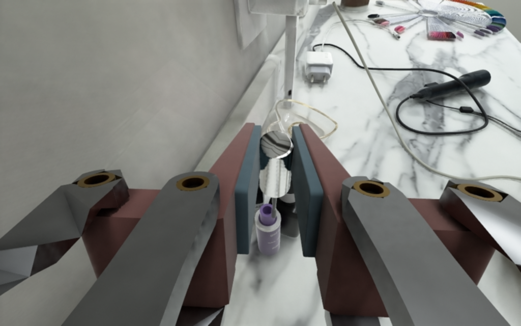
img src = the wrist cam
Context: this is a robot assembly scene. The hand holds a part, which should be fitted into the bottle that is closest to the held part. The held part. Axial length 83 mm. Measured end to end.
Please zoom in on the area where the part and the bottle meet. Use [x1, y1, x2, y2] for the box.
[230, 150, 330, 250]
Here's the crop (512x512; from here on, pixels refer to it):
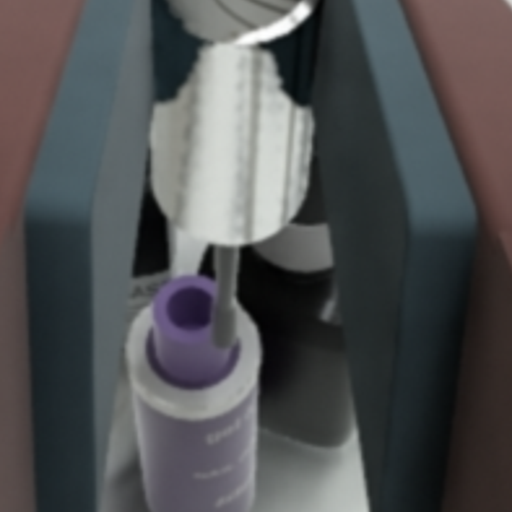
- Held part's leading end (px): (224, 335)
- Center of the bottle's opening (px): (191, 308)
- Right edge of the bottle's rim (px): (216, 307)
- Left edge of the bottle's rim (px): (165, 309)
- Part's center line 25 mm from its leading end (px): (226, 262)
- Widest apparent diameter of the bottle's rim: 51 px
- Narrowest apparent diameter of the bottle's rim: 44 px
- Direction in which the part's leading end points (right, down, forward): [0.04, 0.54, 0.84]
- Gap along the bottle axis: 1.7 mm
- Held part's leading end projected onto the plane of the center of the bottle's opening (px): (224, 341)
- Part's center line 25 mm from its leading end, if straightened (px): (223, 232)
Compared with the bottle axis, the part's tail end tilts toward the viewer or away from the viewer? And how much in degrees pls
9° toward
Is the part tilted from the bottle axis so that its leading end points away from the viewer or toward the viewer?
Away
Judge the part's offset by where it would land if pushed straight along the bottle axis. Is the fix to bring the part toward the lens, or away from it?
Away from the lens, 5.4 mm.
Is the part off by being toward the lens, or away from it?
Toward the lens, 5.4 mm.
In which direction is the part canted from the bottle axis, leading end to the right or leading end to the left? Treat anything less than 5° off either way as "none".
none
